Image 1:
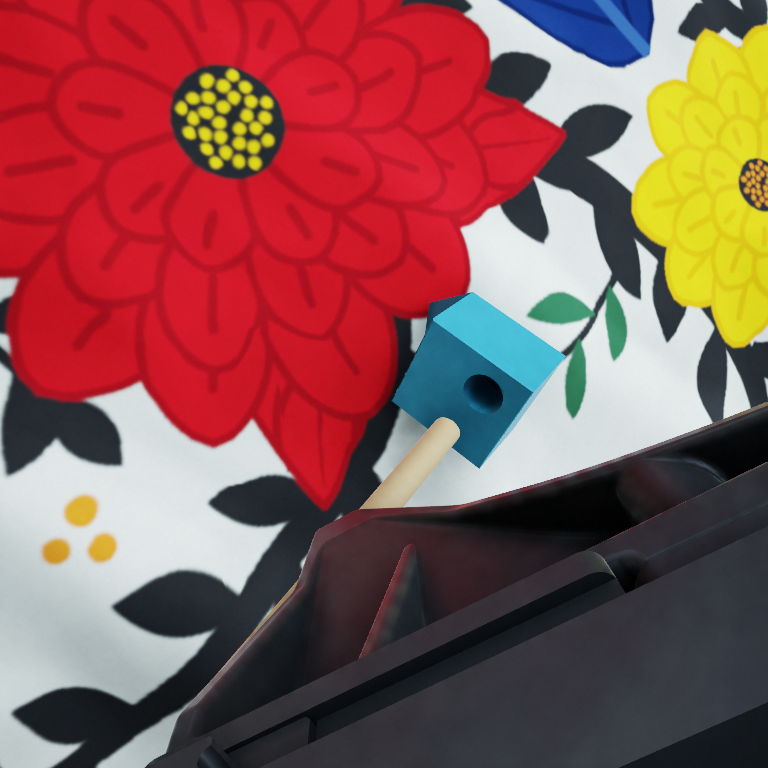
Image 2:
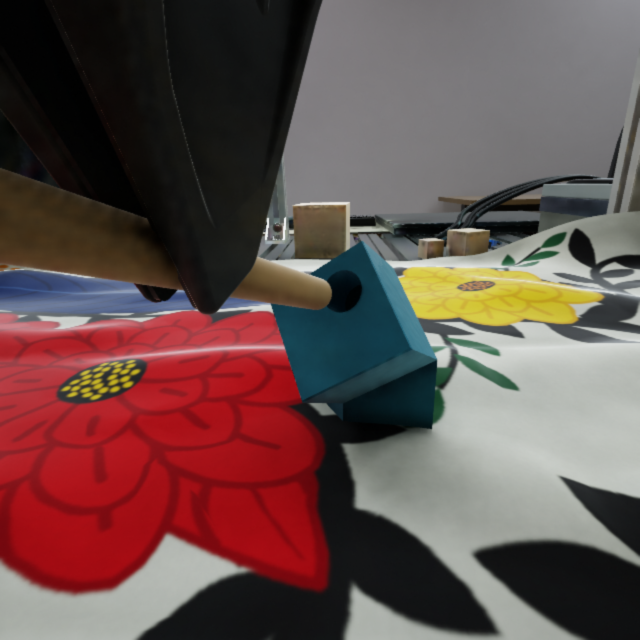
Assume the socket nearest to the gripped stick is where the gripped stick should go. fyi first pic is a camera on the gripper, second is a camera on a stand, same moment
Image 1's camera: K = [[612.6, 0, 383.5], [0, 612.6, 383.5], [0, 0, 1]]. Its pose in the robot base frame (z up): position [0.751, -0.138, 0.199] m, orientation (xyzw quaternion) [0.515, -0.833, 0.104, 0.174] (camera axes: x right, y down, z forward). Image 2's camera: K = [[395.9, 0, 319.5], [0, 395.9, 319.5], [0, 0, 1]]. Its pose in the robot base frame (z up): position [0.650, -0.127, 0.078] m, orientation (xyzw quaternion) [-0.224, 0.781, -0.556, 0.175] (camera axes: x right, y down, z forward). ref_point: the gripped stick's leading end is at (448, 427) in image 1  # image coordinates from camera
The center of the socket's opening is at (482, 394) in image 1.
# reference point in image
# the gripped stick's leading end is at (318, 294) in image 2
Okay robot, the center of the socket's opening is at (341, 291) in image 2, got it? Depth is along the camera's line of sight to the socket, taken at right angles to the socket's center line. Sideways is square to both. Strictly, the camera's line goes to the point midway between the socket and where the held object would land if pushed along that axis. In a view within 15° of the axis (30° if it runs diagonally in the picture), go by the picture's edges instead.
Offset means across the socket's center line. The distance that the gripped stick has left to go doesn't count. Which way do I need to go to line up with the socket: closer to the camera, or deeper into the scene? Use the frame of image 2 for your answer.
Deeper into the scene.

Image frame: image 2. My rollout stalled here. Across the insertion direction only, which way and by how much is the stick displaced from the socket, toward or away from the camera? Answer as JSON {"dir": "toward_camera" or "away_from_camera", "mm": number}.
{"dir": "toward_camera", "mm": 3.4}

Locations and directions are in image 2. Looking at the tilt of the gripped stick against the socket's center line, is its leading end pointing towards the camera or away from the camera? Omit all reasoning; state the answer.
away

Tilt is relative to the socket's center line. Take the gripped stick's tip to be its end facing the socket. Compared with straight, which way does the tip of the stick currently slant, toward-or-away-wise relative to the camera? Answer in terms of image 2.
Away from the camera

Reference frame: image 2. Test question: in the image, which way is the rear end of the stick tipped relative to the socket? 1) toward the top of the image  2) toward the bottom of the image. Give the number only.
2

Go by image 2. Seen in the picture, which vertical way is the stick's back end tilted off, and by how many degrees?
Down, 4°
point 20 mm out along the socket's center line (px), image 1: (450, 425)
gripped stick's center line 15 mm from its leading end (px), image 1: (419, 462)
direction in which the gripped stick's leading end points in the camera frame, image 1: [0.56, -0.56, 0.61]
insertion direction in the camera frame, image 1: [0.55, -0.40, 0.74]
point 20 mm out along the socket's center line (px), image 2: (304, 270)
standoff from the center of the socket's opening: 15.2 mm
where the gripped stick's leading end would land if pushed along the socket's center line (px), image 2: (345, 307)
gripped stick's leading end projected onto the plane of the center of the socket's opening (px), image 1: (473, 404)

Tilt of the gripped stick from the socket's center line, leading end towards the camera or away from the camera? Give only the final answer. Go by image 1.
towards
